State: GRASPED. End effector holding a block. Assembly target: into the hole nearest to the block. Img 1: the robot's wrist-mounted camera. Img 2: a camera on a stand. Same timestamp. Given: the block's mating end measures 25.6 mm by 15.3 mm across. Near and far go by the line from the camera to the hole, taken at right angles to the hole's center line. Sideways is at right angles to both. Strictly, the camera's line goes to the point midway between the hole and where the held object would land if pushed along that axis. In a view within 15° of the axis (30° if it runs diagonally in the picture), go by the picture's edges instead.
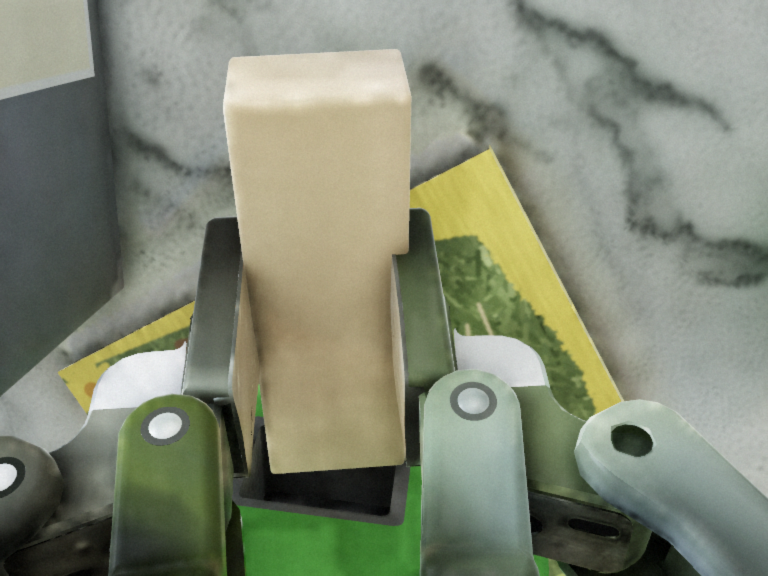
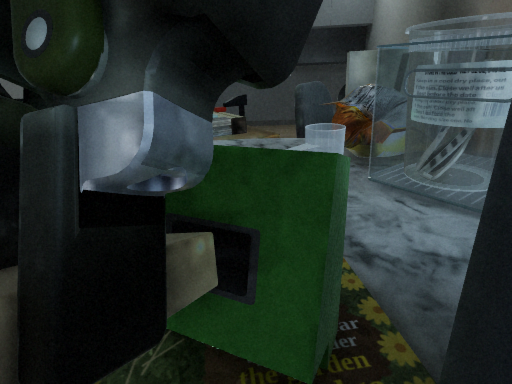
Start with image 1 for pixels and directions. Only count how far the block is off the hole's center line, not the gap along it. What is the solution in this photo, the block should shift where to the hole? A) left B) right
A
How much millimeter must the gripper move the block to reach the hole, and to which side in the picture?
2.9 mm to the left
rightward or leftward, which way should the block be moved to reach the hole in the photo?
leftward
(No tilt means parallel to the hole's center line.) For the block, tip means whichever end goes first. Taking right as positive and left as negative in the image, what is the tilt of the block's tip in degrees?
4°
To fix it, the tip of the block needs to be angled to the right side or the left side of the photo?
It needs to be angled to the left side.
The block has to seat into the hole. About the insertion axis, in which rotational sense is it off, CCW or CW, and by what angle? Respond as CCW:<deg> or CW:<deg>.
CCW:12
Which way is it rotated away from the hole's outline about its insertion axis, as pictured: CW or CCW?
CCW
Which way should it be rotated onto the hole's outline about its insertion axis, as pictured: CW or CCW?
CW
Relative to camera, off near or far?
Near
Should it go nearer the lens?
No
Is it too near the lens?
Yes
